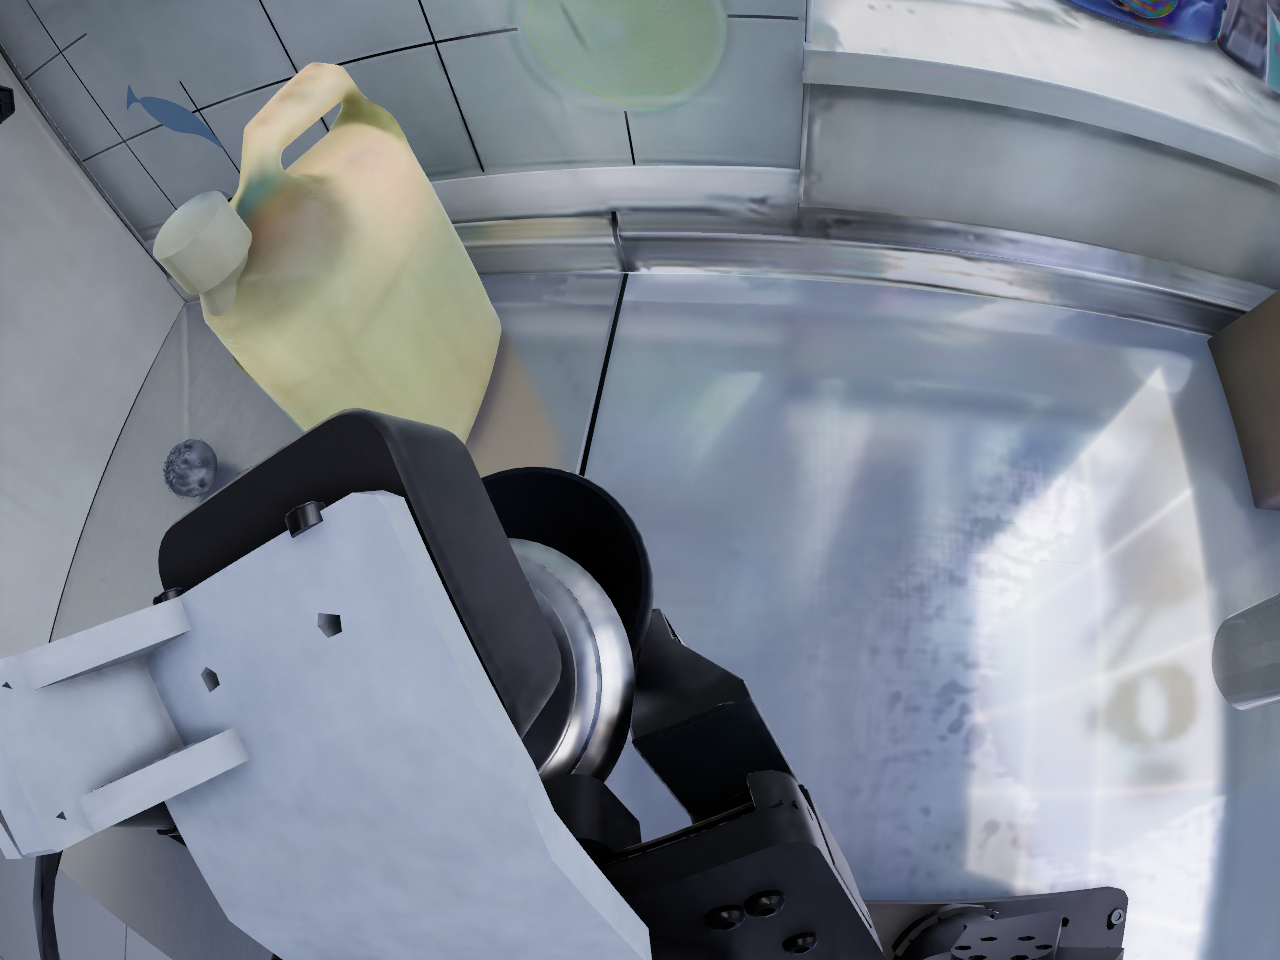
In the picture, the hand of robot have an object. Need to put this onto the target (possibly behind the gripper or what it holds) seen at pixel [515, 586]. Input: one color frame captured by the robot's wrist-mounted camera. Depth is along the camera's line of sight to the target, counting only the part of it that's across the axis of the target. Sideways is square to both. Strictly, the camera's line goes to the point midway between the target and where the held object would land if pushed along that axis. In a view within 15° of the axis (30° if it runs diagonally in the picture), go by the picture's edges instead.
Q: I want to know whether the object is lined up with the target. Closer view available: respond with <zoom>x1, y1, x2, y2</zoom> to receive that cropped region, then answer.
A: <zoom>150, 220, 890, 960</zoom>
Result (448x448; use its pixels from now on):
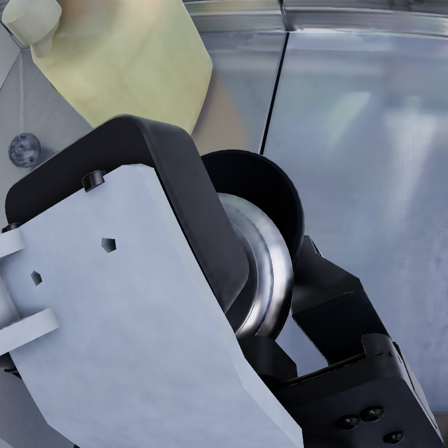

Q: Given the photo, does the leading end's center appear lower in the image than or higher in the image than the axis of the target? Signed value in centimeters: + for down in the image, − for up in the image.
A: 2.16

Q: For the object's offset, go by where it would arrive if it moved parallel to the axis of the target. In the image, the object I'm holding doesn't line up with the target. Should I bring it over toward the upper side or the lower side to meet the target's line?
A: upper

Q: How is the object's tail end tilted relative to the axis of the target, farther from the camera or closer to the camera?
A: Farther

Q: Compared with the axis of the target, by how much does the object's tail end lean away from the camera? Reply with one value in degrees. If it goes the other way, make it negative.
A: 6

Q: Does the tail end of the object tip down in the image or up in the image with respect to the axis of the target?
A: Down
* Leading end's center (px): [205, 282]
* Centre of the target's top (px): [221, 221]
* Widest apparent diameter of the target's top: 162 px
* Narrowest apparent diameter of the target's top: 148 px
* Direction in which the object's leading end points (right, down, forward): [0.28, 0.37, 0.89]
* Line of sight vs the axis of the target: 25°
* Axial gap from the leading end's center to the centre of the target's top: 0.80 cm
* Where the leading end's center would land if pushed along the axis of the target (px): [213, 285]
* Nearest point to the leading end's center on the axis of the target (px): [214, 215]
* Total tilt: 9°
